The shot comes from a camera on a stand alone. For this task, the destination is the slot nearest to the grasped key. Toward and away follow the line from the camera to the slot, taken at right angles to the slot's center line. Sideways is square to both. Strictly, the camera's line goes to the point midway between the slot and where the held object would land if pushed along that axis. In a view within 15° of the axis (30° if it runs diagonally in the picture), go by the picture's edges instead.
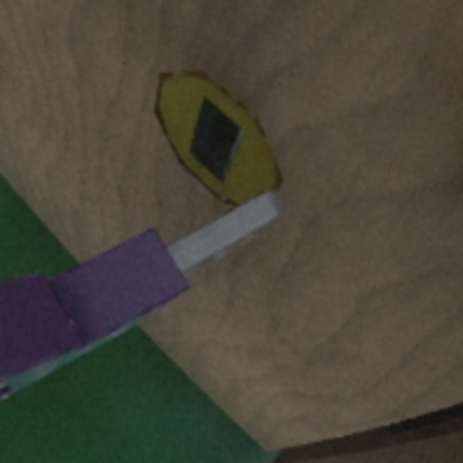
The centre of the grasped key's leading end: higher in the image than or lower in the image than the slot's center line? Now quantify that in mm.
lower, 9.7 mm
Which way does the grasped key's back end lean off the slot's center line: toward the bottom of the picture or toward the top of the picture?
up
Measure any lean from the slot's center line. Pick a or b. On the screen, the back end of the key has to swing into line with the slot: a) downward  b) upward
a
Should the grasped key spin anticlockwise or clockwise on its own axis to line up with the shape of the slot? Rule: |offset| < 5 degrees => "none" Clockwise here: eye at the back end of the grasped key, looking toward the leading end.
anticlockwise
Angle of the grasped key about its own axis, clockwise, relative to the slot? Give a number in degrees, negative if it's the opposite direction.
8.0
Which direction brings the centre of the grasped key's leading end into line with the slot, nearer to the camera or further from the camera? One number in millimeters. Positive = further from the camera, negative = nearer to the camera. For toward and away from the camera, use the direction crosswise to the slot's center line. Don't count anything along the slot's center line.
4.9
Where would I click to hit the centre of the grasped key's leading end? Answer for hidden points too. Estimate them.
(269, 209)
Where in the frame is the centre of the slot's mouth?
(213, 141)
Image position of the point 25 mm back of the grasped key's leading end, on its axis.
(59, 325)
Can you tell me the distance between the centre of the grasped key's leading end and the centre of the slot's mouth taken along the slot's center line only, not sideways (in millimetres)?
3.0 mm
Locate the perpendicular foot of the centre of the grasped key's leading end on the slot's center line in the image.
(195, 156)
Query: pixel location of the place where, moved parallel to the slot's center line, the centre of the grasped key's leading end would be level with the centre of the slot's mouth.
(287, 192)
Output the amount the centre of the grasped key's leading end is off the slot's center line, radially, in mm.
10.9 mm
